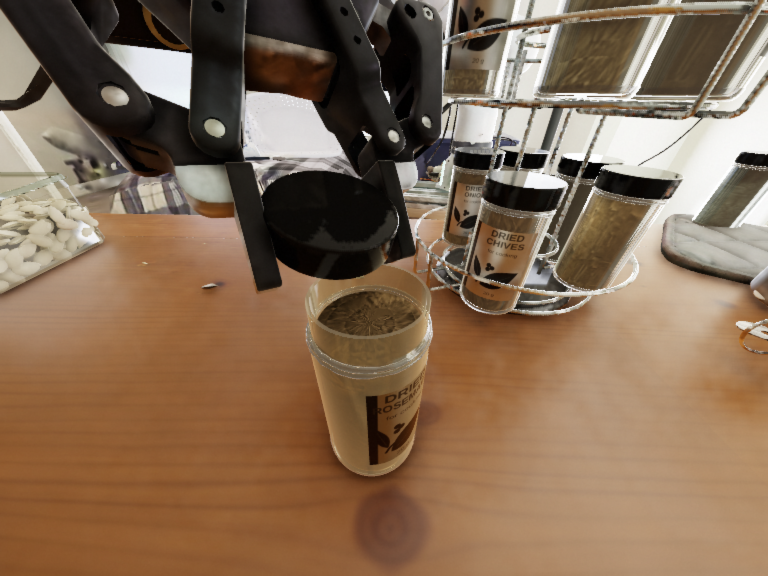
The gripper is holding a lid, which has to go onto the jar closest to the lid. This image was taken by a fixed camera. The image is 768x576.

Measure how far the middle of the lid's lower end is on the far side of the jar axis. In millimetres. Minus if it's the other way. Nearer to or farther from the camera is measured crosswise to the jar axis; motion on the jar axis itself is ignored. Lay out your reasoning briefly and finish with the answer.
Lower end at (331, 233), jar at (368, 293)
Gap along the axis ≈ 11.2 mm
Pushed straight on, it lands at (334, 260)
Its miss has a component of 35.1 px away from the camera
Scale that way ≈ 1.49 px/mm
Offset = 35.1 / 1.49 = 23.6 mm
Final answer: 23.6

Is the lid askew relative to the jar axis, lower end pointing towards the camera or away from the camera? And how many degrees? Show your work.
Lower end at (331, 233)
10 mm back along its center line: (333, 210)
If it were straight, that would be at (328, 206)
The difference has a component of 2.6 px towards the camera
At about 0.94 px/mm, that's 2.6 / 0.94 = 2.8 mm
Its top leans asin(2.8 / 10) = 16° that way, so its lower end points away from the camera
Final answer: away, 16°

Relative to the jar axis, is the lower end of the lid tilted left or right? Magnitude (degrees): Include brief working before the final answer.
Lower end at (331, 233)
10 mm back along its center line: (333, 210)
If it were straight, that would be at (328, 206)
The difference has a component of 5.3 px right
At about 2.97 px/mm, that's 5.3 / 2.97 = 1.8 mm
Its top leans asin(1.8 / 10) = 10° that way, so its lower end points left
Final answer: left, 10°

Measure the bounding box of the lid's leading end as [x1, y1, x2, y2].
[264, 198, 390, 280]

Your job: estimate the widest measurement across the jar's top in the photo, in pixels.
127 px

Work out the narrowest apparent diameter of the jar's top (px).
76 px

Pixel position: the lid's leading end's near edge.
(328, 280)

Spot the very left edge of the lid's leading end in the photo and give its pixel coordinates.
(265, 227)

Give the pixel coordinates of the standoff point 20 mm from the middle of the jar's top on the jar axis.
(366, 235)

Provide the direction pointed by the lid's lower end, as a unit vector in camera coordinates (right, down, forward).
[-0.23, 0.62, 0.75]
